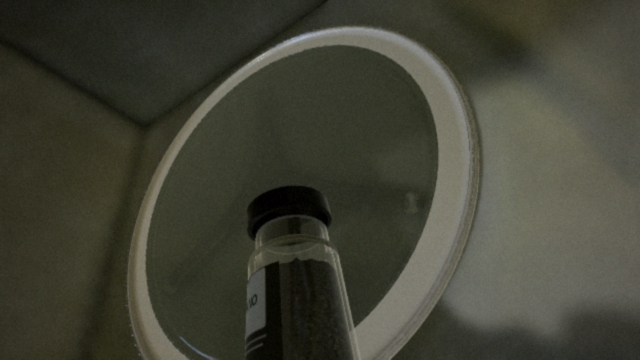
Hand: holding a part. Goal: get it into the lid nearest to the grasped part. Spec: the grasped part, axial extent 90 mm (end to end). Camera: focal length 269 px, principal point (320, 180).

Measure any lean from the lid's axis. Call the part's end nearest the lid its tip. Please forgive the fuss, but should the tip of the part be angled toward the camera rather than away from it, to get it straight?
Yes
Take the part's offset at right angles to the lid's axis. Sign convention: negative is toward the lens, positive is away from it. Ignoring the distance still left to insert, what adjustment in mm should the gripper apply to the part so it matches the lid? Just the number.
-2
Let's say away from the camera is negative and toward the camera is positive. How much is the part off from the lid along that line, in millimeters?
-2 mm
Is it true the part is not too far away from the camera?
No
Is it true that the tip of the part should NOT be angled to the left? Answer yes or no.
no
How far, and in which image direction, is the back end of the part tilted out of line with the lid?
3° to the left
